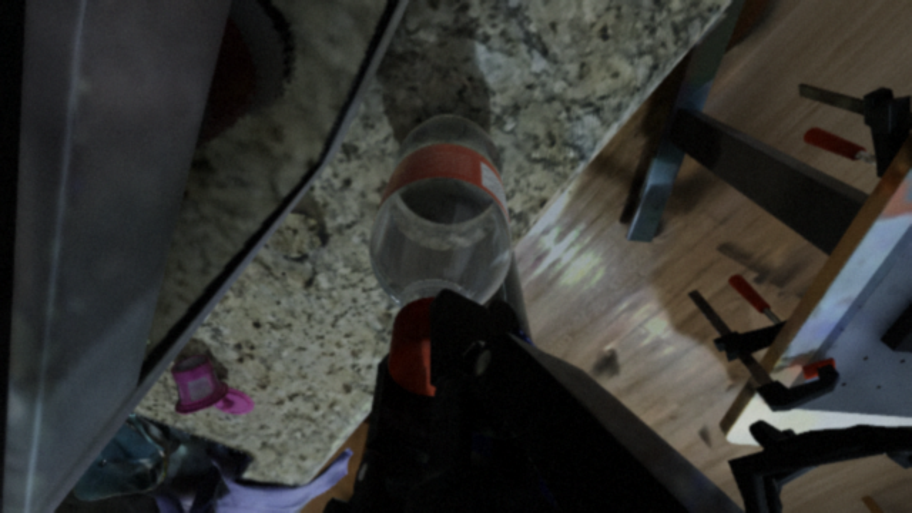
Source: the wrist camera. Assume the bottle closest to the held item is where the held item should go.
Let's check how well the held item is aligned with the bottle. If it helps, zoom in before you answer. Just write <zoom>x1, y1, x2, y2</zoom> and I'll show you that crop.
<zoom>370, 250, 520, 400</zoom>
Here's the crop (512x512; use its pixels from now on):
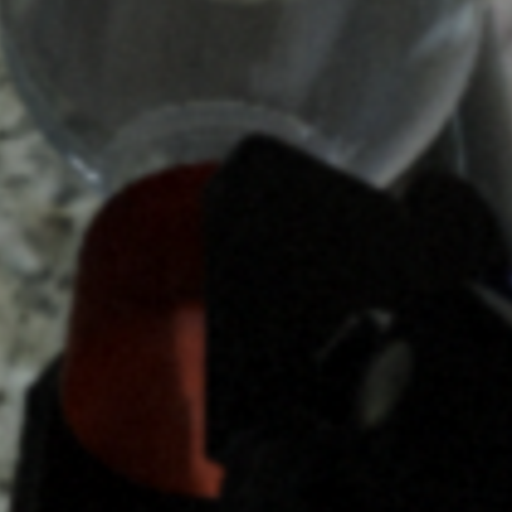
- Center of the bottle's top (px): (218, 225)
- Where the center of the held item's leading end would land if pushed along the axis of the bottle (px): (222, 211)
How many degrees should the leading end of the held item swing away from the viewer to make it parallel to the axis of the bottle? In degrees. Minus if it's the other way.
1
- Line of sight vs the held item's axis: 43°
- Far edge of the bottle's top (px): (208, 329)
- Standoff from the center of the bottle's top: 10 mm
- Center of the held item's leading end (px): (217, 267)
